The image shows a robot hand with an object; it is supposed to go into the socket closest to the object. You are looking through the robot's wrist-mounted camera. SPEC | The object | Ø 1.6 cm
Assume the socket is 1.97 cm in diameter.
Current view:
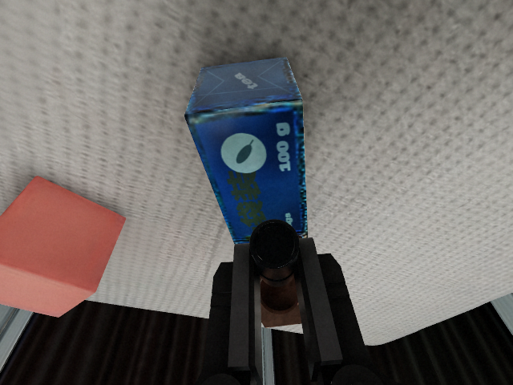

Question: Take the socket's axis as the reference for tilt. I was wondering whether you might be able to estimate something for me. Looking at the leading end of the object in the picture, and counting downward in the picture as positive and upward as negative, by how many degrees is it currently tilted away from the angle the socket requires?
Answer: +9°
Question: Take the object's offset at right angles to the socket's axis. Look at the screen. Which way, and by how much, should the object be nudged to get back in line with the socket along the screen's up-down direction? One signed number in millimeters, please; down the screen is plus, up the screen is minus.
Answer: +11 mm
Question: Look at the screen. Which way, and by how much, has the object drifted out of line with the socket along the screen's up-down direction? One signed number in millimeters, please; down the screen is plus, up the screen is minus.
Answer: -11 mm
